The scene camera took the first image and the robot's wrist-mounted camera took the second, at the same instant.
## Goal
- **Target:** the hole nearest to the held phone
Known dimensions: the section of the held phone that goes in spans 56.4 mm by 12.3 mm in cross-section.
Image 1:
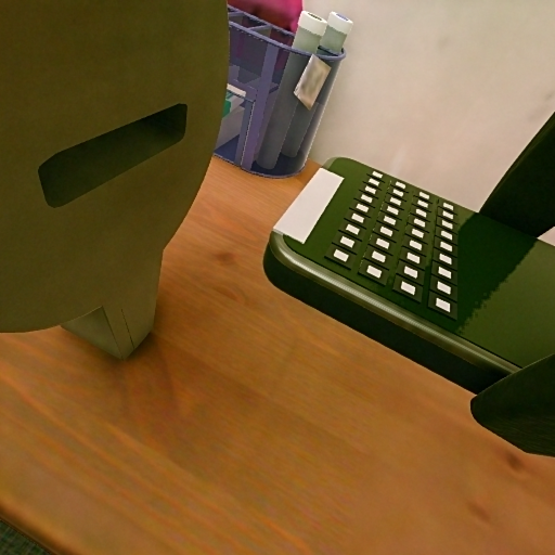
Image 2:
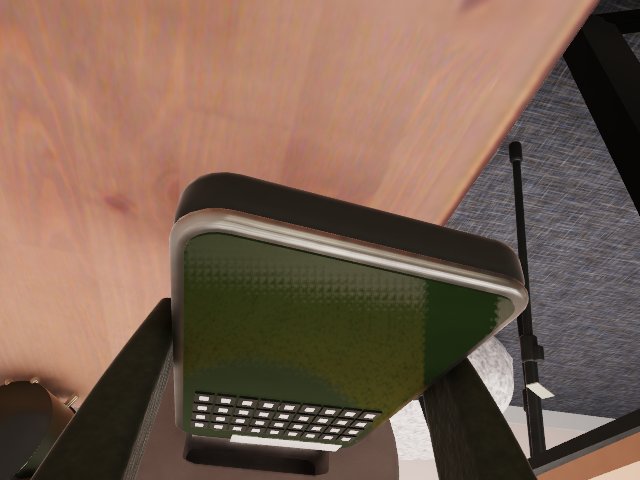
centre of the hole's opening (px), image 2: (258, 451)
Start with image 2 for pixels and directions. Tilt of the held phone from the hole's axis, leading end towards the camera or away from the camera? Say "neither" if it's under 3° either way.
neither
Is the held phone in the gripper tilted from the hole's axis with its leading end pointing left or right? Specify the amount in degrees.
left, 1°
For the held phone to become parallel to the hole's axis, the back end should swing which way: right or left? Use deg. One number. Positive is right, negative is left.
-1
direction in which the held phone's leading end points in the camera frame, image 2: [-0.22, 0.59, 0.78]
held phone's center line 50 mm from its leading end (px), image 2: (298, 363)
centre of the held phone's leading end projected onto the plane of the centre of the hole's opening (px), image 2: (252, 468)
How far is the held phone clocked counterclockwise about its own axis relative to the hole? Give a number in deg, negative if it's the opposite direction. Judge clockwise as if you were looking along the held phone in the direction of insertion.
+1
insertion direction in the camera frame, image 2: [-0.20, 0.61, 0.77]
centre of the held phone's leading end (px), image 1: (297, 201)
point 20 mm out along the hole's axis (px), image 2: (264, 436)
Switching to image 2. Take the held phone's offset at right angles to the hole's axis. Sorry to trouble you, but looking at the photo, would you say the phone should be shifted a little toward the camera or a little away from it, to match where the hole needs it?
away
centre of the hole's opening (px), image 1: (130, 147)
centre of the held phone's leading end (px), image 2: (269, 427)
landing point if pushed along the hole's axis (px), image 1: (132, 123)
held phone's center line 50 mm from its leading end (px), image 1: (477, 285)
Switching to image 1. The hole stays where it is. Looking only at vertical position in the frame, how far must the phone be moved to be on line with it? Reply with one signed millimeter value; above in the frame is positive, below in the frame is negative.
-6.1 mm
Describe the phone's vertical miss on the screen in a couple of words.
Too far up
